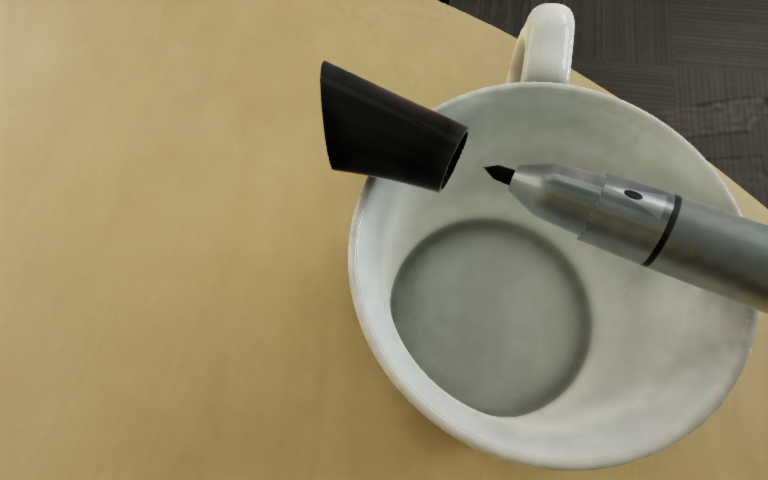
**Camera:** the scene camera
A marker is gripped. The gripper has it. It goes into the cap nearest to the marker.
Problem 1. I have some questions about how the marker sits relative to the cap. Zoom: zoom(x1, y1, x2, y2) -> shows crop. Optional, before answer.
zoom(400, 70, 610, 280)
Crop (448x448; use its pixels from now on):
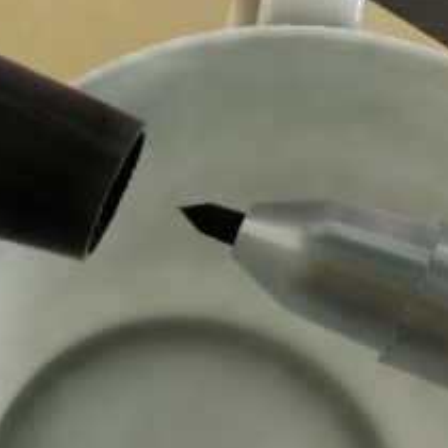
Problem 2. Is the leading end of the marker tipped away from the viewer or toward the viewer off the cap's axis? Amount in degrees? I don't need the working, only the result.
6.1 deg away
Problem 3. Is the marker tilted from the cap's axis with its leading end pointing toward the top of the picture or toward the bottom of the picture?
down
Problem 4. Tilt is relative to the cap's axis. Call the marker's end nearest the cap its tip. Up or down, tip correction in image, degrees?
Up 3.9°
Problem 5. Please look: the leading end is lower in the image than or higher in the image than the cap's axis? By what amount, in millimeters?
1.3 mm higher
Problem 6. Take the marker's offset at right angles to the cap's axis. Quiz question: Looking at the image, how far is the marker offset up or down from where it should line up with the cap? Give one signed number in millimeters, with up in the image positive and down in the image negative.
+1.3 mm
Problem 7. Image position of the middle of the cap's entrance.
(115, 193)
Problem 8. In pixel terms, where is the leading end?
(177, 207)
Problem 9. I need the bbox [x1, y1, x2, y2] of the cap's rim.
[86, 131, 144, 254]
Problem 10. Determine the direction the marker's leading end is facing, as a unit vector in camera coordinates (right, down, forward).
[-0.88, -0.38, 0.29]
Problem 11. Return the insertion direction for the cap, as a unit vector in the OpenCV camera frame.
[-0.88, -0.44, 0.17]
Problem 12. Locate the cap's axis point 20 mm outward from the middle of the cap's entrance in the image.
(292, 273)
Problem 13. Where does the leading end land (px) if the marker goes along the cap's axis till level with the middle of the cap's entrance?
(119, 181)
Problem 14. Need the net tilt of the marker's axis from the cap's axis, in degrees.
7.3
